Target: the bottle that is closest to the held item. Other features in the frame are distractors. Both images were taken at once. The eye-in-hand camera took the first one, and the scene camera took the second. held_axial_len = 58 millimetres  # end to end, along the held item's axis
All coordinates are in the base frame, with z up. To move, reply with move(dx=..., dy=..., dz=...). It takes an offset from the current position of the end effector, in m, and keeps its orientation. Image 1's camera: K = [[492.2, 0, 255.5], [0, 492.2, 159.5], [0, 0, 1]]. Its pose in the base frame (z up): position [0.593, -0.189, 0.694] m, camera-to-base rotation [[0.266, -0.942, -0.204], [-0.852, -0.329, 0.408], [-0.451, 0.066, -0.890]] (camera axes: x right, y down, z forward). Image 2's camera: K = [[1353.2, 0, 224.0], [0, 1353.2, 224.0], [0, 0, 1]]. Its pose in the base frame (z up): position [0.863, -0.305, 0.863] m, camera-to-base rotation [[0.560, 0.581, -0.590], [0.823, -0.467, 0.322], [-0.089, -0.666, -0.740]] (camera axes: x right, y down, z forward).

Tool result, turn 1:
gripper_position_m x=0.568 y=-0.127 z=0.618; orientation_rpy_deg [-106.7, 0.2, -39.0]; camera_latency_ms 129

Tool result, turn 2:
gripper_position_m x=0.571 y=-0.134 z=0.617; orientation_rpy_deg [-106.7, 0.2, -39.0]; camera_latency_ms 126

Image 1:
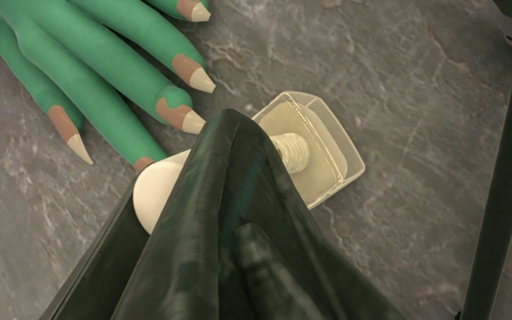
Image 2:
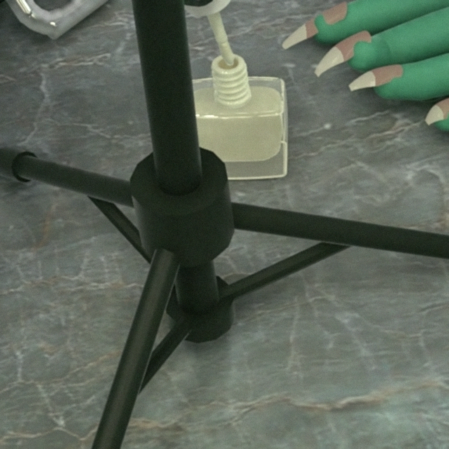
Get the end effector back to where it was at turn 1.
move(dx=-0.003, dy=0.007, dz=0.001)
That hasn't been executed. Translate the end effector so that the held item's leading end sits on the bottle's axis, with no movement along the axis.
move(dx=-0.004, dy=0.002, dz=0.000)
